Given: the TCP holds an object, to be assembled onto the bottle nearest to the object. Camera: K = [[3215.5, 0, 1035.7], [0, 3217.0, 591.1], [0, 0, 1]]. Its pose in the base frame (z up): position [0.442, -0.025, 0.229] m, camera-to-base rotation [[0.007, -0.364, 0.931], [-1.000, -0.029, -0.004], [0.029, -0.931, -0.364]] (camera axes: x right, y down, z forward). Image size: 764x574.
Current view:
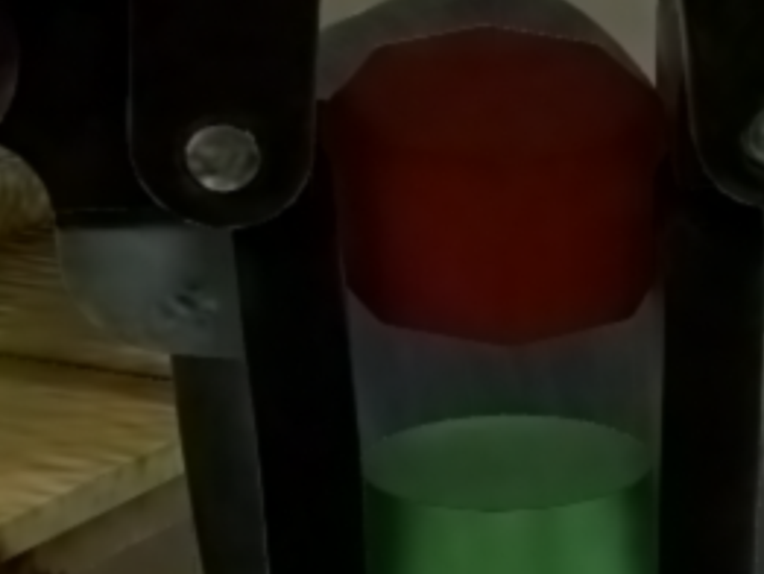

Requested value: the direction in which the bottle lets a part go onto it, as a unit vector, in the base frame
[0.00, 0.00, -1.00]
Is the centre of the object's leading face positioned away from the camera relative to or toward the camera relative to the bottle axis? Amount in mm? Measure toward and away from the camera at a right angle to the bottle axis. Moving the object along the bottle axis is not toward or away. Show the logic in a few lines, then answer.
Leading end at (499, 260), bottle at (506, 459)
Gap along the axis ≈ 15.5 mm
Pushed straight on, it lands at (505, 460)
Its miss has a component of 0.9 px toward the camera
Scale that way ≈ 4.38 px/mm
Offset = 0.9 / 4.38 = 0.2 mm
Answer: toward, 0.2 mm
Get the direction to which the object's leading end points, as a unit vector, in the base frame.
[0.23, 0.05, -0.97]
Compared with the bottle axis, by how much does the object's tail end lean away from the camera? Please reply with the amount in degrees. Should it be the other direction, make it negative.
-14
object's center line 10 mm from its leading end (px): (496, 136)
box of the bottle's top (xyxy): [356, 413, 653, 509]
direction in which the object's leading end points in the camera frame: [-0.07, 0.82, 0.57]
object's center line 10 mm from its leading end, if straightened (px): (494, 125)
